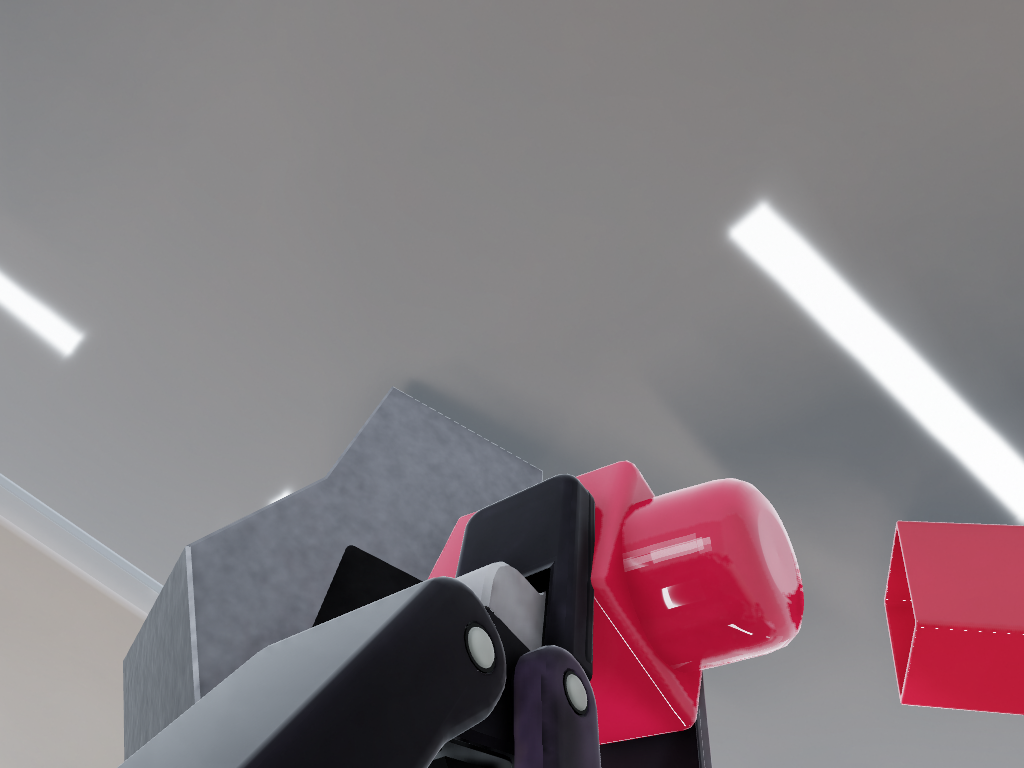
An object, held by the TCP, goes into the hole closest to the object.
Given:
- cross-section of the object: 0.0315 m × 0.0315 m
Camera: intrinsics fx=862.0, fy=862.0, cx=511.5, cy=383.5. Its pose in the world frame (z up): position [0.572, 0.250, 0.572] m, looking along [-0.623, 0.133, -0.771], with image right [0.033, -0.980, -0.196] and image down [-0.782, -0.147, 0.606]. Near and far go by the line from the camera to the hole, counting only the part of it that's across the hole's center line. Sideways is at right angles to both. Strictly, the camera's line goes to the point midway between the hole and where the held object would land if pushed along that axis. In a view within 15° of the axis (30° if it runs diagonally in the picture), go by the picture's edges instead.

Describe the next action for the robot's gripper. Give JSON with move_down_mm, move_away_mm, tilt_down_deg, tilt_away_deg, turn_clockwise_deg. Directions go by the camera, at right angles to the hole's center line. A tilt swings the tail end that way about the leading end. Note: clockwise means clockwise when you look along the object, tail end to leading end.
{"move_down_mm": -8.5, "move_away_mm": 0.3, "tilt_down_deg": -22, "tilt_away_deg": -11, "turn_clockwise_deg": -9}

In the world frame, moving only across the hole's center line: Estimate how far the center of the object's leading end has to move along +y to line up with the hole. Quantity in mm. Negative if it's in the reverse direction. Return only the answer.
+7

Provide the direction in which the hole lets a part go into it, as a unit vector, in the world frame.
[-0.88, 0.48, 0.00]

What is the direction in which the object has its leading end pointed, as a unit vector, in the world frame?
[-0.60, 0.80, 0.00]

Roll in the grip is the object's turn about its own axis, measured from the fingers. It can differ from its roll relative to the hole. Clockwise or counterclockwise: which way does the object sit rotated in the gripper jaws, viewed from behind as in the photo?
Clockwise

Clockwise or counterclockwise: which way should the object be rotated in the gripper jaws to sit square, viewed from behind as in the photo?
Counterclockwise

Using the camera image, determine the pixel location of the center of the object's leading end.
(479, 633)

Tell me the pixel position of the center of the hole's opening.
(397, 649)

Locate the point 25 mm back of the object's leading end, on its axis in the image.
(596, 602)

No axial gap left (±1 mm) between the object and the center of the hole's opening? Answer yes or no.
No

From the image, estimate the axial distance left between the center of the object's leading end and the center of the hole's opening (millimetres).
22

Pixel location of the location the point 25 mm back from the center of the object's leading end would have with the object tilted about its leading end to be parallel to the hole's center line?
(552, 566)

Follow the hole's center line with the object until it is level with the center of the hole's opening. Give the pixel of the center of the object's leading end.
(425, 682)
